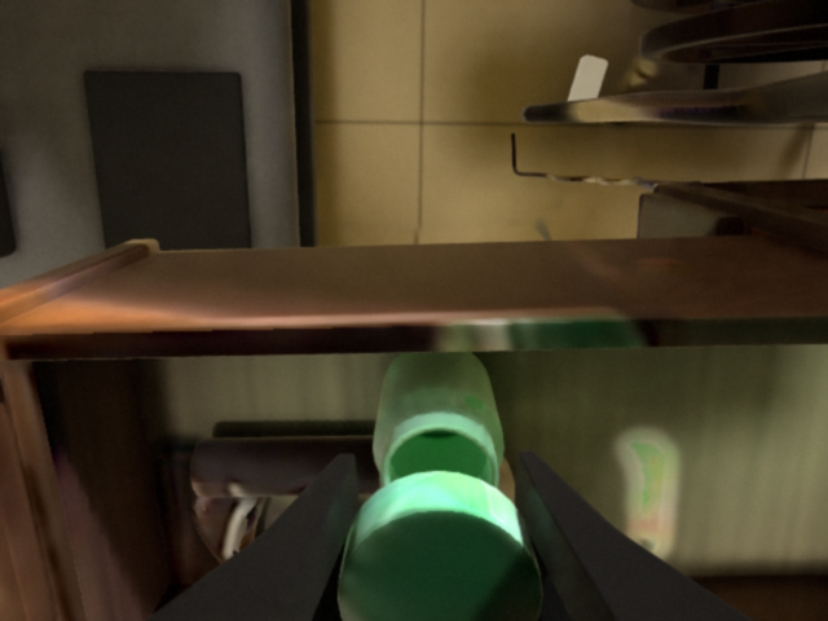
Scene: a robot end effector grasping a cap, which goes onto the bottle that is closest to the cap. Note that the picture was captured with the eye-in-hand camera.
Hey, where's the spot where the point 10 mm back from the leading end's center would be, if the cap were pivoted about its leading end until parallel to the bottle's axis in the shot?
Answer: (439, 596)
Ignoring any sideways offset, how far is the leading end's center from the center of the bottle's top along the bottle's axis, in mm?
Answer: 29.7 mm
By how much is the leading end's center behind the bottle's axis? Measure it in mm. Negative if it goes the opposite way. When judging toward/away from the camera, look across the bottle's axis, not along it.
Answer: -5.1
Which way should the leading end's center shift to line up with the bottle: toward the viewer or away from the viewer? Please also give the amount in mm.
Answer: 5.1 mm away
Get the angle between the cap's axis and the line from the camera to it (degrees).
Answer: 37
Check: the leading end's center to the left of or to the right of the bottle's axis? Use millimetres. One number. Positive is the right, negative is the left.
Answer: -0.5
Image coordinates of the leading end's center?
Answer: (438, 551)
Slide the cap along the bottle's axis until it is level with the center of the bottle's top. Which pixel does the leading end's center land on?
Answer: (436, 457)
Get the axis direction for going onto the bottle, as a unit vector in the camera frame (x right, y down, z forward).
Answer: [0.02, -0.28, 0.96]
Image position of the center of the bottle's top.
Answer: (439, 479)
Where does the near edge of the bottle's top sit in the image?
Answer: (437, 424)
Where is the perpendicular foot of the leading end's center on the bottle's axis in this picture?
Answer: (442, 578)
